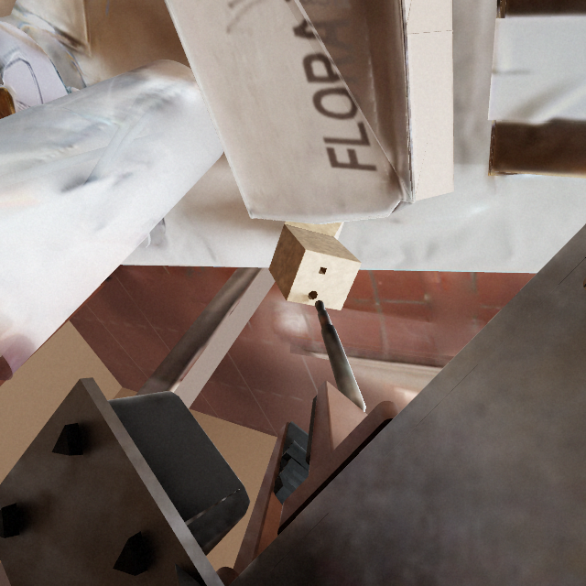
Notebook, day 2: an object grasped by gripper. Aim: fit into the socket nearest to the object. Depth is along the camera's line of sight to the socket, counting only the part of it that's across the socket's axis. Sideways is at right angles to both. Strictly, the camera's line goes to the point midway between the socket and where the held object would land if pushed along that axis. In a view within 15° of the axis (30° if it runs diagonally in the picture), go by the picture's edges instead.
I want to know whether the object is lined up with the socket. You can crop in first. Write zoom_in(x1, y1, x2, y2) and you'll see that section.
zoom_in(250, 260, 350, 360)
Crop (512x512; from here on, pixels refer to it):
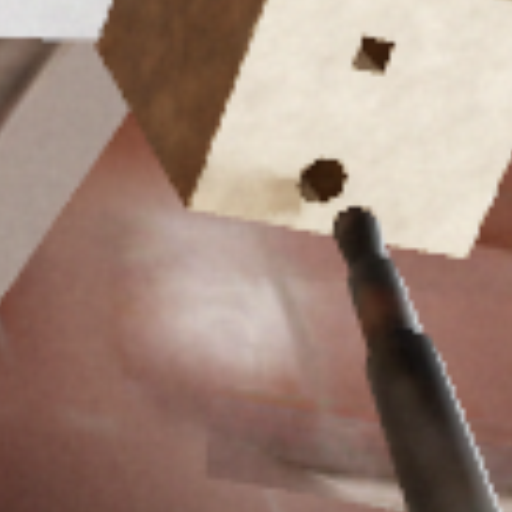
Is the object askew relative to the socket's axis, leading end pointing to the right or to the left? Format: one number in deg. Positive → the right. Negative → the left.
6
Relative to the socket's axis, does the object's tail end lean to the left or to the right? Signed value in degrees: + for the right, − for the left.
-6
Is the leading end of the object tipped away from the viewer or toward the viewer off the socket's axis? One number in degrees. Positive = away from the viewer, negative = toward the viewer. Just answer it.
17
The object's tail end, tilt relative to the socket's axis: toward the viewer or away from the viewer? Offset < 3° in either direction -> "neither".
Toward
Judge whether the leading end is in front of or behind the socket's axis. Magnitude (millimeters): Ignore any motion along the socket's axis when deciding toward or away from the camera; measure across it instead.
Behind, 2 mm
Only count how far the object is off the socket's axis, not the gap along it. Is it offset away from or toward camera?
Away
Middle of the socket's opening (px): (322, 181)
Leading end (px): (355, 226)
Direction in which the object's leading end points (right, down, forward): [-0.05, -0.31, 0.95]
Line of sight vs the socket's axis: 35°
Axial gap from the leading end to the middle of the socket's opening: 11 mm
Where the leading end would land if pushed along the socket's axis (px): (329, 189)
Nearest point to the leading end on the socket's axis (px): (348, 217)
